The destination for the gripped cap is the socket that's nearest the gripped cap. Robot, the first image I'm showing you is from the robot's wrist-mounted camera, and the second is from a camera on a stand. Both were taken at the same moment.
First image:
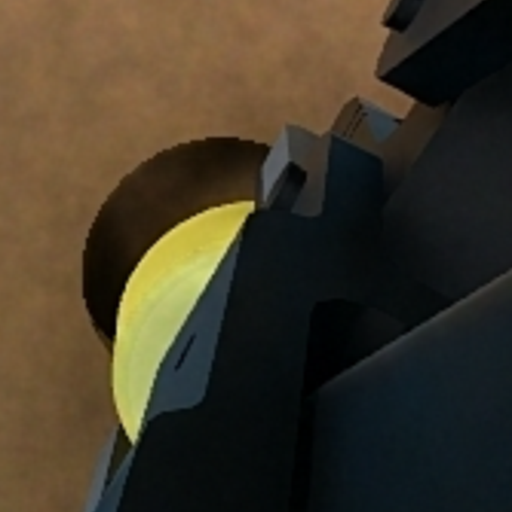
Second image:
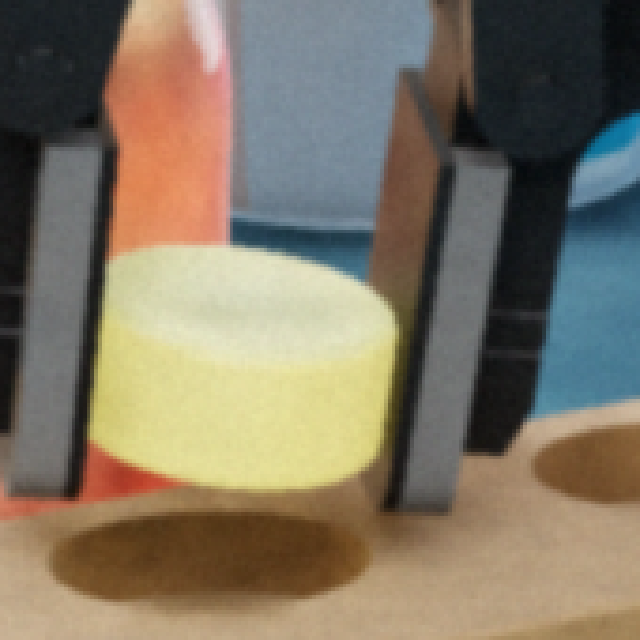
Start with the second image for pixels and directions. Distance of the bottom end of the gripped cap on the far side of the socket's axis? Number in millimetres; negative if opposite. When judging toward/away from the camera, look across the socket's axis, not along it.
4
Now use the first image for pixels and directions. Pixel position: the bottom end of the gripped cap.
[256, 329]
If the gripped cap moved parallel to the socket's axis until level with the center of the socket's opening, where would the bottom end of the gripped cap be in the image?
[235, 299]
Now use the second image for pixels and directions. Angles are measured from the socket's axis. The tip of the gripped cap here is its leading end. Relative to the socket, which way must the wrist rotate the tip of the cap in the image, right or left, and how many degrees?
Right, 8 degrees
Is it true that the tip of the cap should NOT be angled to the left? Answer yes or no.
yes
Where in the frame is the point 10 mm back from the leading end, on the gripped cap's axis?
[237, 334]
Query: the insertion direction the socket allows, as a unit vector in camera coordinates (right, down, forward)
[0.02, 0.95, 0.32]
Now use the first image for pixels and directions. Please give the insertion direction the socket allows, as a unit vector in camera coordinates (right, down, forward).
[-0.18, -0.19, 0.97]
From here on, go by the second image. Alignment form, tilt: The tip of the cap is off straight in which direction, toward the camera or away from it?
The tip is off straight by 5° away from the camera.
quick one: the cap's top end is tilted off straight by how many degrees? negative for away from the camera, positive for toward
+5°
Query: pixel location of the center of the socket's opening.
[209, 559]
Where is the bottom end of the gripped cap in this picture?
[224, 433]
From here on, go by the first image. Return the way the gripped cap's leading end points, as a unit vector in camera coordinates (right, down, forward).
[-0.02, -0.25, 0.97]
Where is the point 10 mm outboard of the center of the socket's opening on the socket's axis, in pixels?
[235, 295]
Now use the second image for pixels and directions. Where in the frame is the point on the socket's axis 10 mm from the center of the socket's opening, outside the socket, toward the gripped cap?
[207, 456]
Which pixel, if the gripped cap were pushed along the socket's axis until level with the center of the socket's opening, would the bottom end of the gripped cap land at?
[226, 546]
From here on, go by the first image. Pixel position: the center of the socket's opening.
[217, 270]
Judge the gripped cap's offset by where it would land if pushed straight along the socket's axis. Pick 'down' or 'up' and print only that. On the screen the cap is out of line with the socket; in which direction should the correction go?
up
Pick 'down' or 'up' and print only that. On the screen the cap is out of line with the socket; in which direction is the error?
down
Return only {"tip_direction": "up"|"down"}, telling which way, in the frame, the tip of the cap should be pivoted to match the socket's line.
{"tip_direction": "down"}
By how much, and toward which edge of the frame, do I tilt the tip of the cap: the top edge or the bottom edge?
4° toward the bottom edge
